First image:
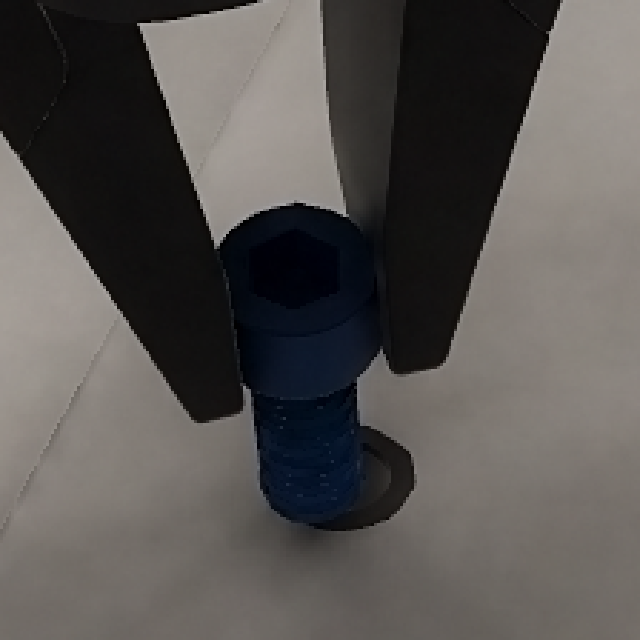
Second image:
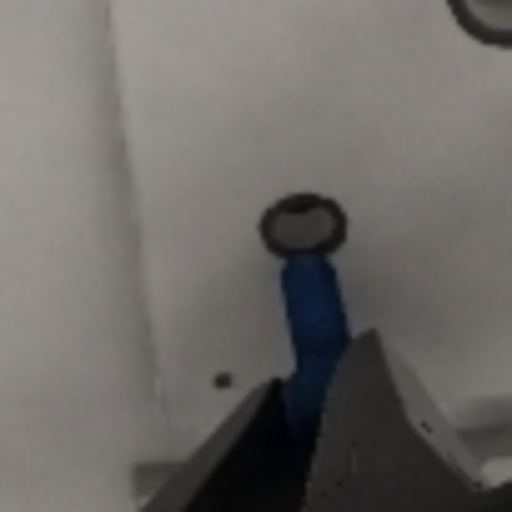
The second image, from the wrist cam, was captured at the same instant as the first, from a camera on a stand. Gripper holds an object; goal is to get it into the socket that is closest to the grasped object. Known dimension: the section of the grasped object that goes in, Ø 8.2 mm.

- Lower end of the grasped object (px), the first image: (313, 485)
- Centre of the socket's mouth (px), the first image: (337, 475)
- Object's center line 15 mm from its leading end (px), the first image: (303, 376)
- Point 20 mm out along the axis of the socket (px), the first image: (331, 290)
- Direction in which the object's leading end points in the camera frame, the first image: [0.05, 0.60, 0.80]
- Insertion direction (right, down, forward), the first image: [0.02, 0.75, 0.66]
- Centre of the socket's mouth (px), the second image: (304, 228)
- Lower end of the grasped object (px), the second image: (307, 272)
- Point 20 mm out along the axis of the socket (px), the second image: (319, 313)
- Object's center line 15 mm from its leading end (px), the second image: (324, 351)
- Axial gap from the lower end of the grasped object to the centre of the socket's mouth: 3.7 mm
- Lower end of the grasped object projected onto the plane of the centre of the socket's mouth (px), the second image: (304, 257)
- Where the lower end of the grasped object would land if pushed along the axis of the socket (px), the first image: (314, 518)

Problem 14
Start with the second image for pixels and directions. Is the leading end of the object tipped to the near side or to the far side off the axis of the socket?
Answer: Near side

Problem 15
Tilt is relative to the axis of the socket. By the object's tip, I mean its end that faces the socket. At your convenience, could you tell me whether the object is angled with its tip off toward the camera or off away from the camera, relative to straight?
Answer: Toward

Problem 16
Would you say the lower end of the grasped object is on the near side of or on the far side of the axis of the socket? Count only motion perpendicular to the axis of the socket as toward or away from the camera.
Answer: Far side

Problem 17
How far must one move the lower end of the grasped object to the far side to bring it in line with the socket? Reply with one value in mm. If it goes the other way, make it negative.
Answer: -5.3

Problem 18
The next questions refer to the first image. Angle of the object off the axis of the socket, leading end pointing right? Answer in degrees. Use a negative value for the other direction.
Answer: 2
